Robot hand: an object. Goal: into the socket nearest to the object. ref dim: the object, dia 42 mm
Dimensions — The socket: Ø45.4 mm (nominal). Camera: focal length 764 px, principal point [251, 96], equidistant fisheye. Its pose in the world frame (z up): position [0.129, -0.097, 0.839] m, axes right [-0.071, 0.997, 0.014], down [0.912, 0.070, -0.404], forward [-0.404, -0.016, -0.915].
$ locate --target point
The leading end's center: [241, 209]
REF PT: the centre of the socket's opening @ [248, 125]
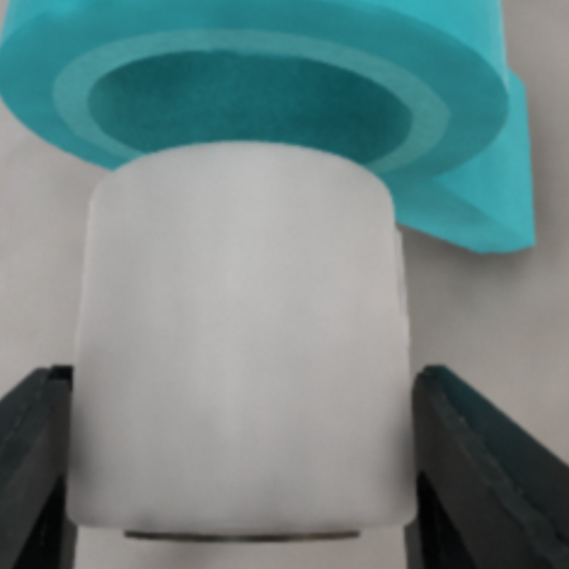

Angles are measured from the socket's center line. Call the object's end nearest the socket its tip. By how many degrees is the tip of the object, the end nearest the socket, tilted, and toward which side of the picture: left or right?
4° to the left

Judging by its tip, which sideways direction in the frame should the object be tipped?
Right

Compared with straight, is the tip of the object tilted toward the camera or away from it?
The tip is tilted 8° away from the camera.

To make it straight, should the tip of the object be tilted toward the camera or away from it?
The tip should be tilted 8° toward the camera.

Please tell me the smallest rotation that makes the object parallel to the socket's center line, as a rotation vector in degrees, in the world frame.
[0, 8, -4]

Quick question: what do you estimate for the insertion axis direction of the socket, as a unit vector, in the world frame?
[-1.00, 0.00, 0.00]

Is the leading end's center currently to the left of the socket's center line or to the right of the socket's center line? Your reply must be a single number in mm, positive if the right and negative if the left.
0

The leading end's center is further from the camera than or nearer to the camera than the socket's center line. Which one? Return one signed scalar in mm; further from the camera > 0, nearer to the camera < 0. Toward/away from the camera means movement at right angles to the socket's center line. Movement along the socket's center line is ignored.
3
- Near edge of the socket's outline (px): [254, 49]
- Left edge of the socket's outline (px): [87, 111]
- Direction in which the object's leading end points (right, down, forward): [0.00, -0.85, 0.53]
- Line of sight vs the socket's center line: 68°
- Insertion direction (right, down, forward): [0.07, -0.91, 0.40]
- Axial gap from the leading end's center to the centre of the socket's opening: 12 mm
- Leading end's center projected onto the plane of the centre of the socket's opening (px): [247, 131]
